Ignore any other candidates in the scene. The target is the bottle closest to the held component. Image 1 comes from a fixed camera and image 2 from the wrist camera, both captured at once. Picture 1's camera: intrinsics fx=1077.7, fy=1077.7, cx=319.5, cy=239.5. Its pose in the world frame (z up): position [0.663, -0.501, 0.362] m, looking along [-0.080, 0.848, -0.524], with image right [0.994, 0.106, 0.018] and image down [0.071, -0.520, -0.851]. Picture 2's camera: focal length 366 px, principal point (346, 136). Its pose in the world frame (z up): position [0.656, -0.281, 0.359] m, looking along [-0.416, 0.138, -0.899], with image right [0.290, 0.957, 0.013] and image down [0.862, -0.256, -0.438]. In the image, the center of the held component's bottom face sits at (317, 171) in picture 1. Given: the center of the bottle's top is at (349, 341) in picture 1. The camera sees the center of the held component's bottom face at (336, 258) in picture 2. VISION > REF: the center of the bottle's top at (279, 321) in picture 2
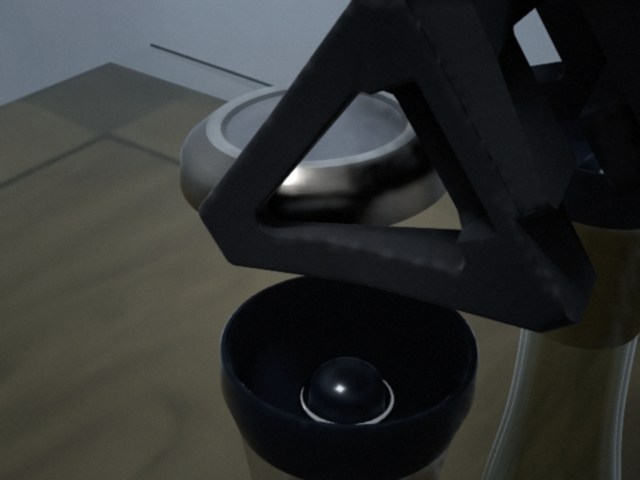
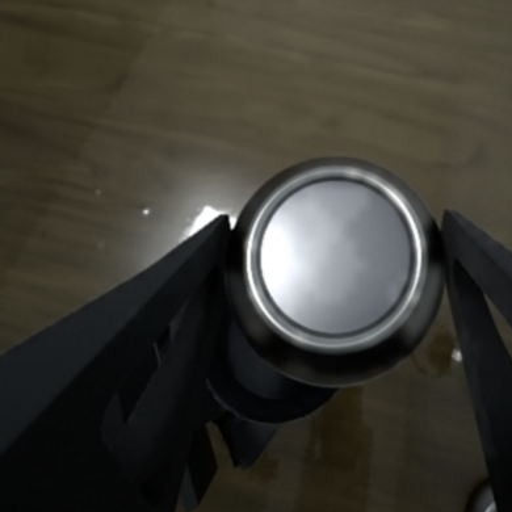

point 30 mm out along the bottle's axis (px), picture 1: (353, 229)
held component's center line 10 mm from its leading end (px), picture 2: (335, 250)

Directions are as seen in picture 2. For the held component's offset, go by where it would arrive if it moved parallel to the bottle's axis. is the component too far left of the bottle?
no

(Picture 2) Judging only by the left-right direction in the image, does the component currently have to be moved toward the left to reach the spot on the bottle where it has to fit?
Yes

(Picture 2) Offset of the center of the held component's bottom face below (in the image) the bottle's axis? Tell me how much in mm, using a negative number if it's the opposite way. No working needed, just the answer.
-17.2

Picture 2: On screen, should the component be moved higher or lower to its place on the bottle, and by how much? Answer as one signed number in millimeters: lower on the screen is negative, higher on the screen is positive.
-17.2 mm
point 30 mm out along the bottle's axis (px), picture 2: (263, 322)
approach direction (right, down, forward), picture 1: [-0.02, 0.85, 0.52]
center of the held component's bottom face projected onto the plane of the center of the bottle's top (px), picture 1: (315, 279)
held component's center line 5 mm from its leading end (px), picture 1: (315, 152)

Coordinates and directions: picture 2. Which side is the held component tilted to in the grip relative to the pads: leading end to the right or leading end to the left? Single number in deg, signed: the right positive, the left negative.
0
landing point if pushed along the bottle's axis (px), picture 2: (337, 269)

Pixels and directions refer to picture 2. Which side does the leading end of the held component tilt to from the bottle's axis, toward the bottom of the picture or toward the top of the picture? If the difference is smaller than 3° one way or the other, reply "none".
down

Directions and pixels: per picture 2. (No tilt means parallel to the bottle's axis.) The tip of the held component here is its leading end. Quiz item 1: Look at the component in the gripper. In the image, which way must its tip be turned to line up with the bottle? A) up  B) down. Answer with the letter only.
A

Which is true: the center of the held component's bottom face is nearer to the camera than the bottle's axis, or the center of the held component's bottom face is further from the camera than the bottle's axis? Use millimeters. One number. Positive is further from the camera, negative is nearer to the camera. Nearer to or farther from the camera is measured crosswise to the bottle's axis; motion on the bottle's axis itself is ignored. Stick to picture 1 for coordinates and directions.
25.2

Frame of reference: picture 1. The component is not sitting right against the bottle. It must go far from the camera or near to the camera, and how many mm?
Near to the camera, by 25.2 mm.
